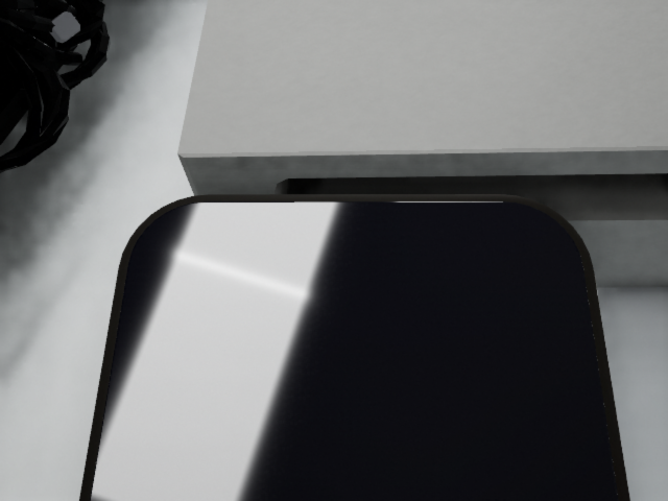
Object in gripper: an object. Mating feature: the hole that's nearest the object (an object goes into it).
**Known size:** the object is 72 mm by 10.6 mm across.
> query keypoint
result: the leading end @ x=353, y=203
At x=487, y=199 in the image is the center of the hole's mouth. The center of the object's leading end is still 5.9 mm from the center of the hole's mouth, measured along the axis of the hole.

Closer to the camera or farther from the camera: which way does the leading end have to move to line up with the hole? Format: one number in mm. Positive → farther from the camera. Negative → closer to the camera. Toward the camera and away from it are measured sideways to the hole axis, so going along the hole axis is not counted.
10.1
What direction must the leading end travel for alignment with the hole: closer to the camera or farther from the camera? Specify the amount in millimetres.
Farther, 10.1 mm
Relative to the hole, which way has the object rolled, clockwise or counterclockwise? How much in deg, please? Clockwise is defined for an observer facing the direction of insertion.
Clockwise, 1 deg
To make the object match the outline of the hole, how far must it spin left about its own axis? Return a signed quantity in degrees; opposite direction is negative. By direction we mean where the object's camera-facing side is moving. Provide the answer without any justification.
1
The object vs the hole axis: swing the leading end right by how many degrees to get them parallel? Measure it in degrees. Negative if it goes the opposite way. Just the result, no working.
-1
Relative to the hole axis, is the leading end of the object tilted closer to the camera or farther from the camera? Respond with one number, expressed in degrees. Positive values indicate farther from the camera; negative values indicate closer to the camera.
-8
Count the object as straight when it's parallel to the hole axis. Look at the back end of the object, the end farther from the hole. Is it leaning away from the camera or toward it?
Away
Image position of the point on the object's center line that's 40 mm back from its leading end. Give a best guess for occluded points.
x=351, y=460
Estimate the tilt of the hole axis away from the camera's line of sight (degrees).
55 deg
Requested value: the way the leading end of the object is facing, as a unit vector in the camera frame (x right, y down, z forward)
[0.02, -0.92, 0.40]
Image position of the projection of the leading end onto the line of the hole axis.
x=491, y=227
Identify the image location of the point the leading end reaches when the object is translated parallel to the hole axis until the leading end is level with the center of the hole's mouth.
x=353, y=174
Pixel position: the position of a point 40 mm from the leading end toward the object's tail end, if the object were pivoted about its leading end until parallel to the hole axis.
x=351, y=453
